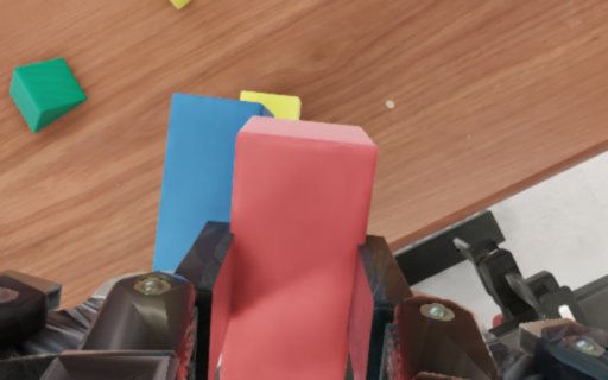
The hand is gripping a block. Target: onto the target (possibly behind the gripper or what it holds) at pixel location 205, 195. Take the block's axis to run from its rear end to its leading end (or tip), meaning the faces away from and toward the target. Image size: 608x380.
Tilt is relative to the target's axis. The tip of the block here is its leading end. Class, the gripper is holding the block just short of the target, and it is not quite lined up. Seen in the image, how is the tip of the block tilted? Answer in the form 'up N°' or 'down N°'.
up 14°
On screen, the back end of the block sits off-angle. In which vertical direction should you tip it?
Up
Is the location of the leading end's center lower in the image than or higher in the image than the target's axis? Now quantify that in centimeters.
0.9 cm lower
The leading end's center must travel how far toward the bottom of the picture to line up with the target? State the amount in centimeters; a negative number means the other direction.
-0.9
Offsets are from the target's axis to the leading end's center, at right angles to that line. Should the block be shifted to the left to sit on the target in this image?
Yes
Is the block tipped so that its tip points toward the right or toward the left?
Its tip points toward the left.
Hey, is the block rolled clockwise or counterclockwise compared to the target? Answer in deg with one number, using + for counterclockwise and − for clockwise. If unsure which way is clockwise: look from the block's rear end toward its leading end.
+1
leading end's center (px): [295, 228]
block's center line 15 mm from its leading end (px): [294, 249]
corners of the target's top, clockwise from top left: [170, 90], [264, 101], [240, 298], [148, 285]
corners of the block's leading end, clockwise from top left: [250, 114], [362, 126], [334, 328], [235, 319]
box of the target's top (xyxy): [148, 90, 264, 298]
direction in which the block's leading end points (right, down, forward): [-0.01, -0.27, 0.96]
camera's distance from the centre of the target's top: 15.0 cm
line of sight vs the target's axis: 16°
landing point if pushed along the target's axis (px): [298, 223]
